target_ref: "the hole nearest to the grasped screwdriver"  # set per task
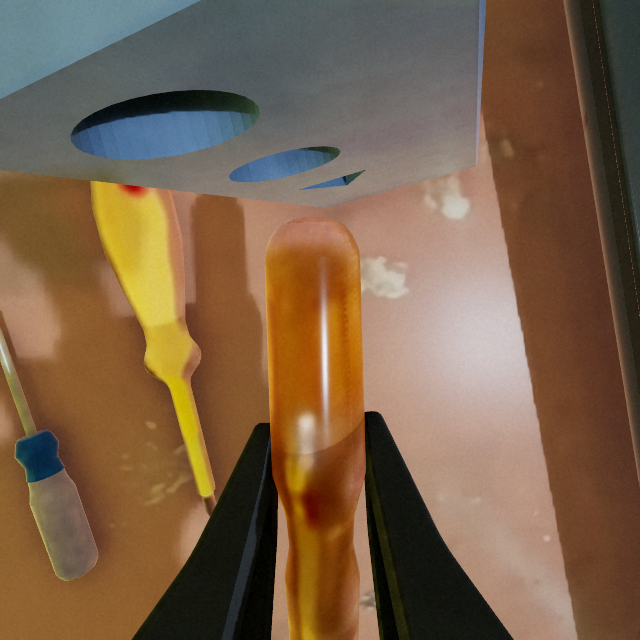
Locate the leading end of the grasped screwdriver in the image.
(310, 214)
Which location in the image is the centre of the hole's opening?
(284, 165)
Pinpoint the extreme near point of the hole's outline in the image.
(280, 152)
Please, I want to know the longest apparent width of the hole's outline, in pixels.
114 px
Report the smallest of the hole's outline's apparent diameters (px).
25 px
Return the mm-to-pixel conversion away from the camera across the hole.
1.1
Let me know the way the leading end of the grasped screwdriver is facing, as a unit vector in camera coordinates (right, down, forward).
[-0.03, -0.99, -0.12]
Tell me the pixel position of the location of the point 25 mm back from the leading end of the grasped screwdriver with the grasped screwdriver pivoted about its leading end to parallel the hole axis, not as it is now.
(339, 337)
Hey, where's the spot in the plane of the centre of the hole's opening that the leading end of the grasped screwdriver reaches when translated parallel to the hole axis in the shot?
(298, 160)
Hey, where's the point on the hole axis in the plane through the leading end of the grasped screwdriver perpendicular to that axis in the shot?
(297, 219)
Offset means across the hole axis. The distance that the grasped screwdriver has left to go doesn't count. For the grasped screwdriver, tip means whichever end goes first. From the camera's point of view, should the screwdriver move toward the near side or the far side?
Toward the far side.
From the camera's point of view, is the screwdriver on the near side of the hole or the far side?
The near side.
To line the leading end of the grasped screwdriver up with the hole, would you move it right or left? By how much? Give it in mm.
left, 2.8 mm
